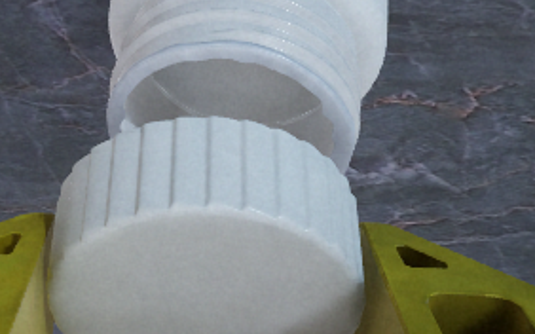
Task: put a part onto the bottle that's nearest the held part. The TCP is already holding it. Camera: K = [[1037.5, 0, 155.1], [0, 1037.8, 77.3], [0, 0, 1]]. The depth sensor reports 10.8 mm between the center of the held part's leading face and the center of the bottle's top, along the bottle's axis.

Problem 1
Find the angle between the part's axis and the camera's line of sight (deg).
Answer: 51
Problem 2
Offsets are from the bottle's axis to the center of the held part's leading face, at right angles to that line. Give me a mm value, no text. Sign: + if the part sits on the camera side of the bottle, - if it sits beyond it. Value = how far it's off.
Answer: -5.7
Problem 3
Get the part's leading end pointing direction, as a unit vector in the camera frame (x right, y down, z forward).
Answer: [0.05, -0.69, 0.73]
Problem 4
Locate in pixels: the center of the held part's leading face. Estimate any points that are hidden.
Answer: [206, 220]
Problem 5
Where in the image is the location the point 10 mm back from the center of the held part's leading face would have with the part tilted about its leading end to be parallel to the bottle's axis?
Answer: [195, 280]
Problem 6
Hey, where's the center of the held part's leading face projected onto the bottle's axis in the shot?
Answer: [217, 196]
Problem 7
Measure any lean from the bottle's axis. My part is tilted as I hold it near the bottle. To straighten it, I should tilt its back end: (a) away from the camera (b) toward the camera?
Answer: a
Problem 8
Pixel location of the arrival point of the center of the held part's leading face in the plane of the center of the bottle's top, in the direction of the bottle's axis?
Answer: [216, 163]
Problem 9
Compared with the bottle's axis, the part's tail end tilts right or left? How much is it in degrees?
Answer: 7° right
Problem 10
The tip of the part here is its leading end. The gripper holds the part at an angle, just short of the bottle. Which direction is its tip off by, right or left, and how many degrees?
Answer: Left, 7 degrees
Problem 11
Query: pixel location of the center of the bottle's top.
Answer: [227, 138]
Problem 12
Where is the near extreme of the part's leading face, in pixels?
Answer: [223, 116]
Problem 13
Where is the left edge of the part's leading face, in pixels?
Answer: [56, 208]
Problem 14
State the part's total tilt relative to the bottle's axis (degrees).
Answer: 7
